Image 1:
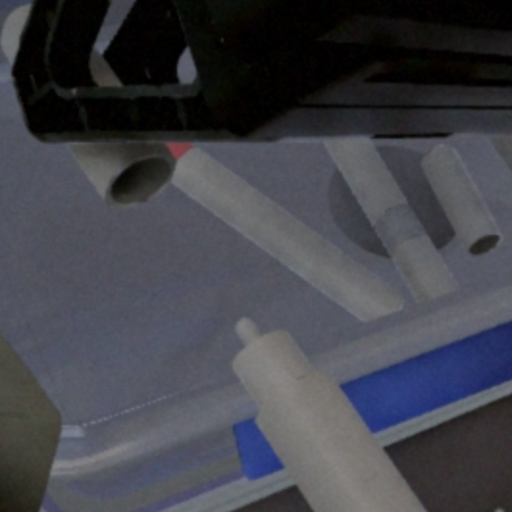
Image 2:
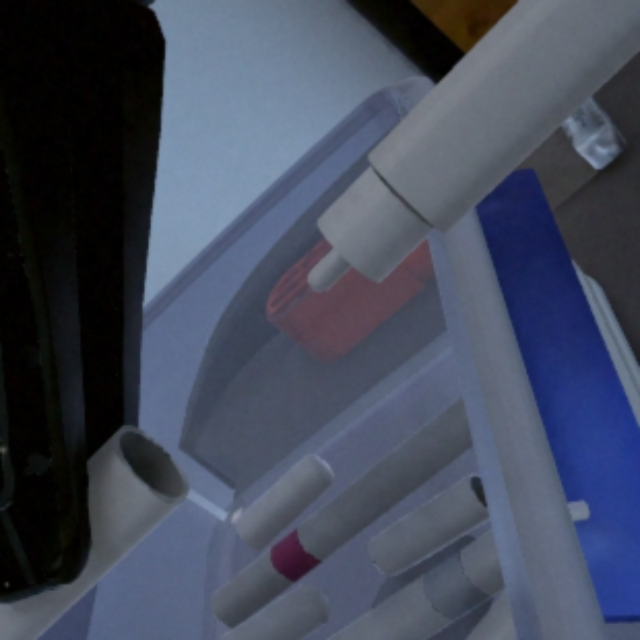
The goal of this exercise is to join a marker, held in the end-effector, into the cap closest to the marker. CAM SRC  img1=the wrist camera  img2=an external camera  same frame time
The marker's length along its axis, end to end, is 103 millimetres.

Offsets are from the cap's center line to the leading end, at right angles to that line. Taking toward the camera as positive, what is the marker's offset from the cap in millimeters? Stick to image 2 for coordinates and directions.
1 mm
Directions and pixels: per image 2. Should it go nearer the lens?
No
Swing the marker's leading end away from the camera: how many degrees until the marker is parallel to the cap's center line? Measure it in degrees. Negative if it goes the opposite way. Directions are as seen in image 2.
-1
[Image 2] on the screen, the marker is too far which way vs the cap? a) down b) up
b
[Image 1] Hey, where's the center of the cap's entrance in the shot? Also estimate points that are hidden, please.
(140, 180)
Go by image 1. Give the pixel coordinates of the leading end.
(240, 320)
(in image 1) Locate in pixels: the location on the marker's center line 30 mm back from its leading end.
(342, 471)
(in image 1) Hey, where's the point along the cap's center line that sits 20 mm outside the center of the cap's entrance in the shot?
(203, 270)
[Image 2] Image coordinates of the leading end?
(311, 287)
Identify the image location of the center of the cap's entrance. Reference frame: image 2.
(151, 464)
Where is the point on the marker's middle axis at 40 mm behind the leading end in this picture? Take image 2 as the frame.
(577, 25)
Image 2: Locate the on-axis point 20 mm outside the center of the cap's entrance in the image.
(256, 362)
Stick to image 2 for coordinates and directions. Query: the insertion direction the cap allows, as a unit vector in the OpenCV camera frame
[-0.65, 0.67, 0.37]
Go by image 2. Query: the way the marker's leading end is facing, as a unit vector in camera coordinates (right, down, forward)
[-0.64, 0.66, 0.39]
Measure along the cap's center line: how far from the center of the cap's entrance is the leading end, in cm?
3.2 cm
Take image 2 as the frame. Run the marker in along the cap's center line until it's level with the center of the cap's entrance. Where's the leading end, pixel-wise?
(139, 457)
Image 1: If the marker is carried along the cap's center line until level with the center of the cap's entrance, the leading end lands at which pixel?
(137, 174)
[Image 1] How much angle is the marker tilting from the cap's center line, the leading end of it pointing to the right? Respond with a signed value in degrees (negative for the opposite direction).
1
